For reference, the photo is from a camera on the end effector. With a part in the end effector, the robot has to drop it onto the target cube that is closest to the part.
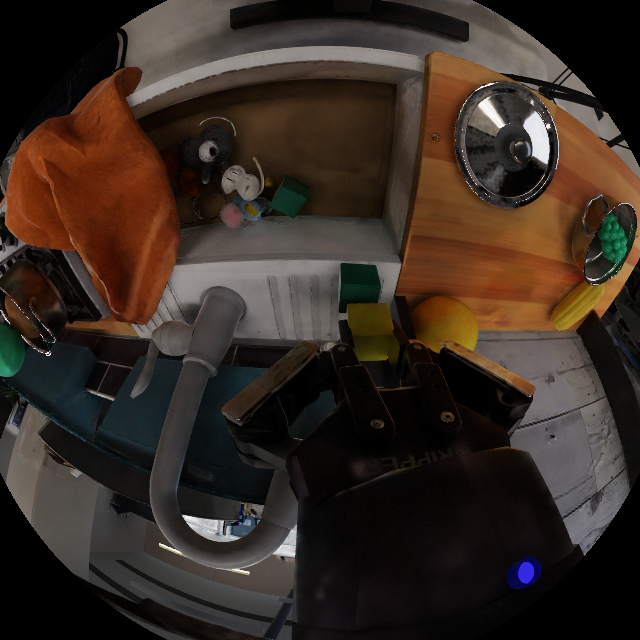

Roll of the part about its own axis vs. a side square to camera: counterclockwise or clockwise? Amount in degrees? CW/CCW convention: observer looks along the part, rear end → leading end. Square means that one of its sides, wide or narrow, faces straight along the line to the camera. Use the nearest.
clockwise, 12 degrees
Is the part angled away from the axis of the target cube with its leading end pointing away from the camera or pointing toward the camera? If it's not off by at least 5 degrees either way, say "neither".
neither
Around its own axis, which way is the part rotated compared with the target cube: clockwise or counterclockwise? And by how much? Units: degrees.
counterclockwise, 3 degrees
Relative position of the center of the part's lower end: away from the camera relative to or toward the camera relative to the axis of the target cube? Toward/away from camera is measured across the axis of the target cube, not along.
away
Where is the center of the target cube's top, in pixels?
(359,301)
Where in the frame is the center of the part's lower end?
(365,317)
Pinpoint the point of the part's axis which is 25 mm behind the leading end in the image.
(369,344)
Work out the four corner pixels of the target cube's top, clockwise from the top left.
(341,285), (382,287), (375,315), (338,313)
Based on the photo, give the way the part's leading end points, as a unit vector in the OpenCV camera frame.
[0.01, -0.74, 0.67]
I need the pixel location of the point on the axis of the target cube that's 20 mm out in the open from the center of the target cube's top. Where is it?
(361,321)
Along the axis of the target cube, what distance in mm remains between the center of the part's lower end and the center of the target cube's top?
10.8 mm
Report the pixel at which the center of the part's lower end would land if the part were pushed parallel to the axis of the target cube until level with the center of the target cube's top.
(364,306)
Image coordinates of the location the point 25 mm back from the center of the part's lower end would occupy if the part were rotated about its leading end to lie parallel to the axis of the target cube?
(368,344)
